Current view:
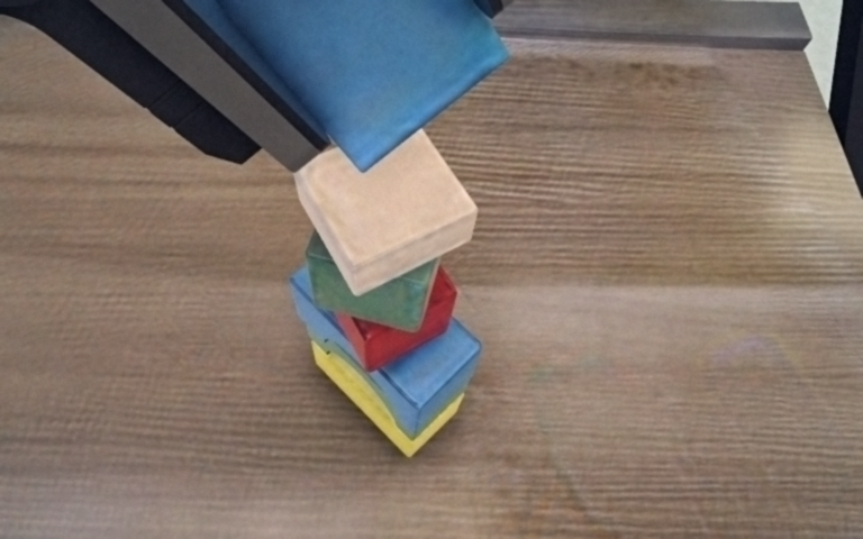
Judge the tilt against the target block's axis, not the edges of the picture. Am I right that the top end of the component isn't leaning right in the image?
Yes
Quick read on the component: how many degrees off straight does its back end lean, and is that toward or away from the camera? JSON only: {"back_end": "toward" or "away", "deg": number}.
{"back_end": "toward", "deg": 17.8}
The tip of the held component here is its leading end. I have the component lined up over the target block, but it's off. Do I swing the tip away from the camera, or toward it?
Toward the camera.
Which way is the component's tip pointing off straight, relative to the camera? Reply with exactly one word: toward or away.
away
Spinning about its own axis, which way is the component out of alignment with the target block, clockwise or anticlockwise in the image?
It's out anticlockwise.
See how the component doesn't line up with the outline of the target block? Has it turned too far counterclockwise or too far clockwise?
counterclockwise
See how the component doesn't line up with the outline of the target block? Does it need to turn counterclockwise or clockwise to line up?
clockwise
